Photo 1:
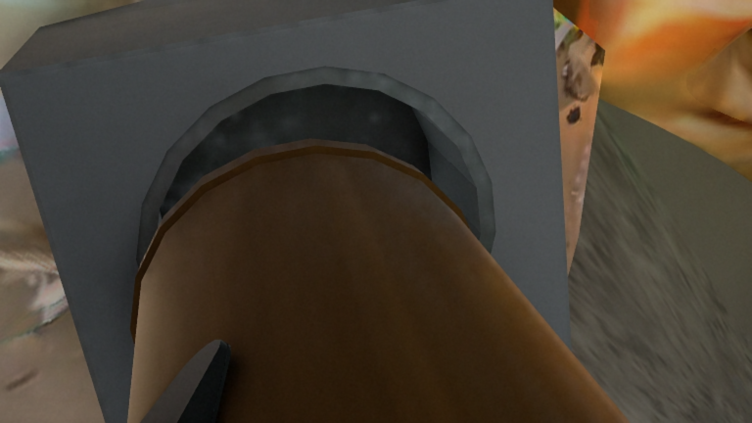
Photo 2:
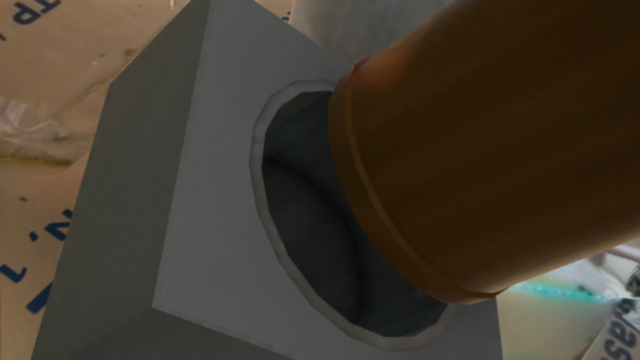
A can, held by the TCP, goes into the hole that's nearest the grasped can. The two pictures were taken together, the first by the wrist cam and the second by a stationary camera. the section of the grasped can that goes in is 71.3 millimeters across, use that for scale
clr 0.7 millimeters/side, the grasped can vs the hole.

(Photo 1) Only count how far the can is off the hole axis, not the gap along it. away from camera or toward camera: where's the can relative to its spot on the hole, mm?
away from camera, 4 mm
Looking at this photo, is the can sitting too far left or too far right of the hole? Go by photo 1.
It's sitting too far left.
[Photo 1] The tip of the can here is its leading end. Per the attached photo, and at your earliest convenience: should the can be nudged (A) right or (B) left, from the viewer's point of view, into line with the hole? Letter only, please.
A
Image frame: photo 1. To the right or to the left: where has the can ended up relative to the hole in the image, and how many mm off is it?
To the left, 7 mm
